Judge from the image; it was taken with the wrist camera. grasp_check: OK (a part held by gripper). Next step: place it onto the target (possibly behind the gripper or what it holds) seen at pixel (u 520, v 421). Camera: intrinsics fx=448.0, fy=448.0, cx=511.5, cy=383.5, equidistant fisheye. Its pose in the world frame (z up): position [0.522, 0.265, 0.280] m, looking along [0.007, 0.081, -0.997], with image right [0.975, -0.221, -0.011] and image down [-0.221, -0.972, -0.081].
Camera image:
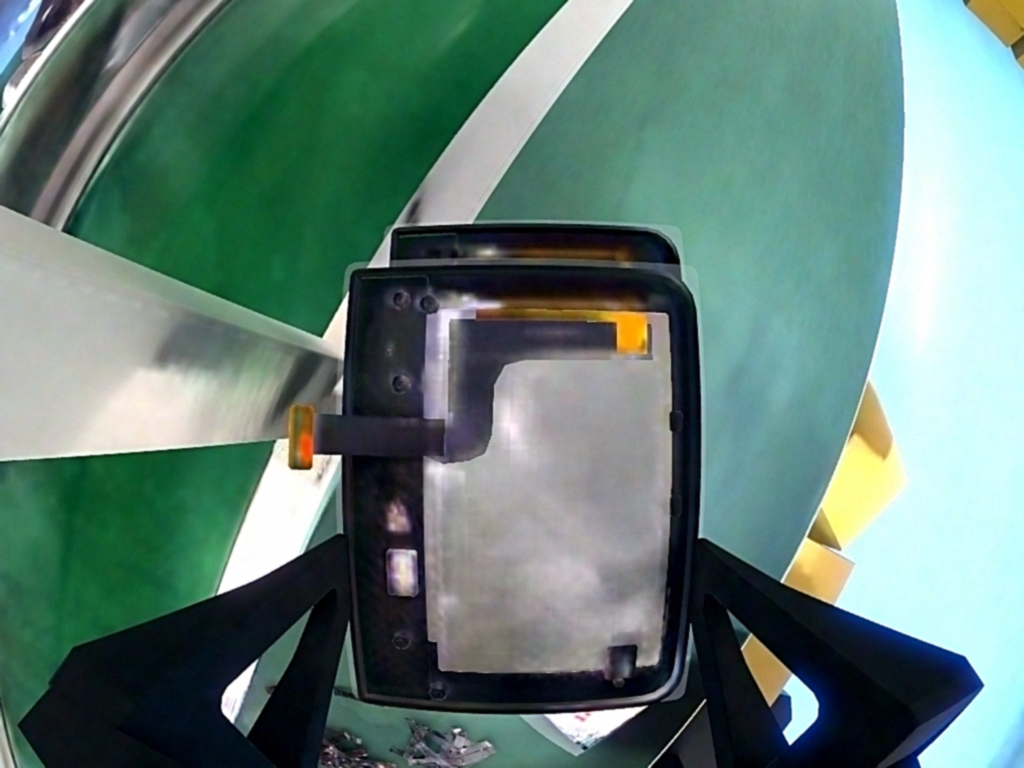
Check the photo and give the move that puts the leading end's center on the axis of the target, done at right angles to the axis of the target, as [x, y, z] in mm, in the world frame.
[4.3, 20.7, 0.0]
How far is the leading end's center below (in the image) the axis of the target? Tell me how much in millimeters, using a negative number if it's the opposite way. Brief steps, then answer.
Leading end at [521, 503], target at [520, 421]
Gap along the axis ≈ 12.5 mm
Pushed straight on, it lands at [521, 495]
Its miss has a component of 73.8 px down in the image
Scale that way ≈ 3.49 px/mm
Offset = 73.8 / 3.49 = 21.1 mm
So: 21.1
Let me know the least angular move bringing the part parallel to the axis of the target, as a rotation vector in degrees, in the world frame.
[1, -1, 0]
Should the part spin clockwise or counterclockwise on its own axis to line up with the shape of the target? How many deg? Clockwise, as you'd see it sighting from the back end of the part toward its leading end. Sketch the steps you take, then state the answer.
Across its leading end, its midline runs from [336, 496] to [704, 497]
Matched to the target, that would run from [336, 498] to [704, 494]
So it's rolled about 1° clockwise
So: Counterclockwise, 1°
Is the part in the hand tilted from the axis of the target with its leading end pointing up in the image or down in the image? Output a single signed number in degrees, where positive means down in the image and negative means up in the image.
1
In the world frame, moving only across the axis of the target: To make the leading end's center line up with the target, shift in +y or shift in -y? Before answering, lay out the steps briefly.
Move right ≈ -0.4 mm, along [0.98, -0.22, 0.00]
Move down in the image ≈ -21.1 mm, along [-0.22, -0.98, 0.00]
y: -0.4 × -0.22 + -21.1 × -0.98 = 20.8 mm
So: +y
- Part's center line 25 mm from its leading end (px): [524, 524]
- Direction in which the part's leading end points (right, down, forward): [0.00, 0.09, 1.00]
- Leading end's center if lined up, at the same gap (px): [520, 421]
